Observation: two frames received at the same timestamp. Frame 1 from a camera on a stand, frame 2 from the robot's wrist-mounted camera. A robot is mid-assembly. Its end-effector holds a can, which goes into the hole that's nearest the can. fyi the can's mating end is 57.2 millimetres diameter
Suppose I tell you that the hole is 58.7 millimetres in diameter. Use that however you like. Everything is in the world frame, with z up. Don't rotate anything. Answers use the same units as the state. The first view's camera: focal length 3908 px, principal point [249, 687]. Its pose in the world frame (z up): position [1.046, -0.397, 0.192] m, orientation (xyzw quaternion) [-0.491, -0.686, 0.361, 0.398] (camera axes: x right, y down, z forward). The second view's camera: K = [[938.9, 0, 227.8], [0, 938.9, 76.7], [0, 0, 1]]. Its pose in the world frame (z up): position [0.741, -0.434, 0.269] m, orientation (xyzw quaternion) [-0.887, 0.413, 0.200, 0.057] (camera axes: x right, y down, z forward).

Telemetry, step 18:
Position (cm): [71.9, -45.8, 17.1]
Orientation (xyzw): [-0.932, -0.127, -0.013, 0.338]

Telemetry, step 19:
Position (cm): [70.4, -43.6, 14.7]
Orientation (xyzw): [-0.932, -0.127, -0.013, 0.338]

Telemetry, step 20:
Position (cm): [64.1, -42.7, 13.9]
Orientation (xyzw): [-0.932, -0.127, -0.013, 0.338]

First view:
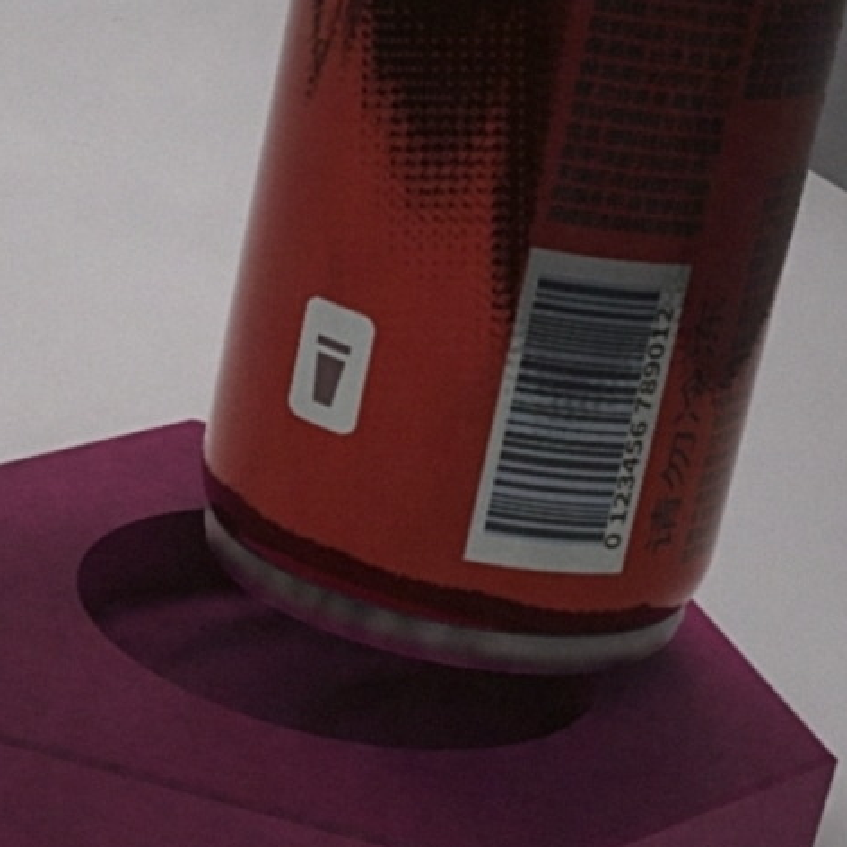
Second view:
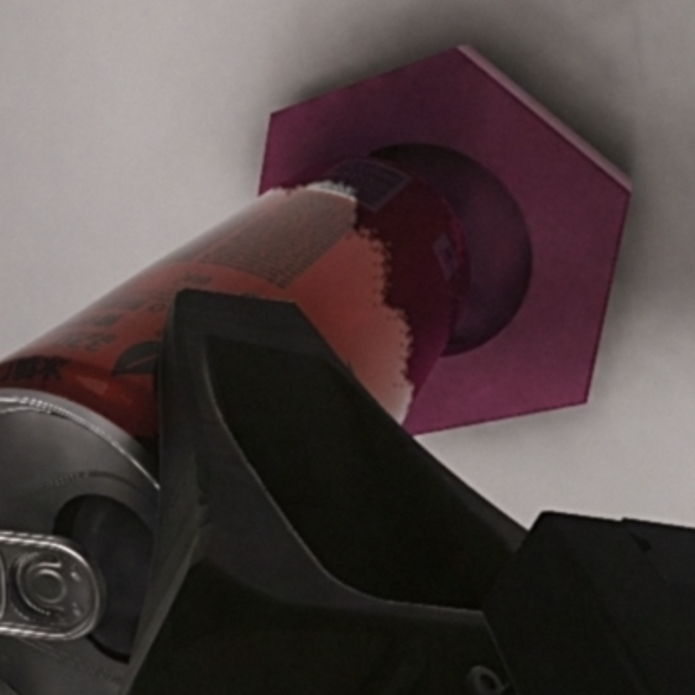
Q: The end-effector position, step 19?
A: [70.4, -43.6, 14.7]

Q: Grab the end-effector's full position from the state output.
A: [64.1, -42.7, 13.9]

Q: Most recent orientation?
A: [-0.932, -0.127, -0.013, 0.338]

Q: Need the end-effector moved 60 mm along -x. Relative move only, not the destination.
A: [-6.0, 0.0, 0.0]
